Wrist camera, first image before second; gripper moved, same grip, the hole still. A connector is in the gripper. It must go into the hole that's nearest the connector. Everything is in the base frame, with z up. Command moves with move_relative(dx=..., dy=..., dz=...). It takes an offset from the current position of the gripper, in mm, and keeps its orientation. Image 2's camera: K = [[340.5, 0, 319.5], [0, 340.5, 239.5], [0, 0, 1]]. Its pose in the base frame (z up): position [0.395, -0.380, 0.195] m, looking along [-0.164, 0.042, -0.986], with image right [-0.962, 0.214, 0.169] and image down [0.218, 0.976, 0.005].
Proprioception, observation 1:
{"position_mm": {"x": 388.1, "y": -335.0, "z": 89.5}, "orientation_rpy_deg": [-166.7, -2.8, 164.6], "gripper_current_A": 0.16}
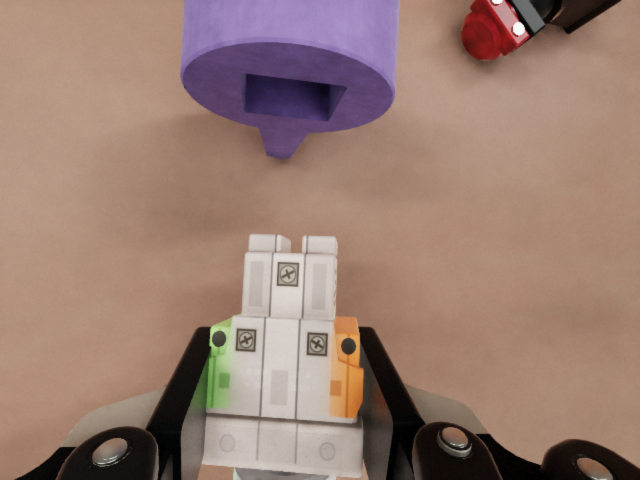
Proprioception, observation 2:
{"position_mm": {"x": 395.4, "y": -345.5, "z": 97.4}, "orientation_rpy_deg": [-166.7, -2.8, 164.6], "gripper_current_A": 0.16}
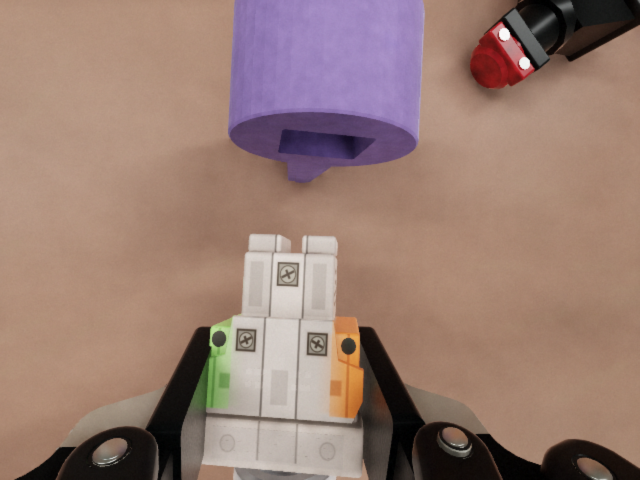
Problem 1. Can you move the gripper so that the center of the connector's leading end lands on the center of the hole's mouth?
move_relative(dx=-12.3, dy=-22.7, dz=2.0)
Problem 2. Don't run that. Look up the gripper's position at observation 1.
{"x": 388.1, "y": -335.0, "z": 89.5}
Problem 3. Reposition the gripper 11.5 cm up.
move_relative(dx=0.0, dy=0.0, dz=115.0)
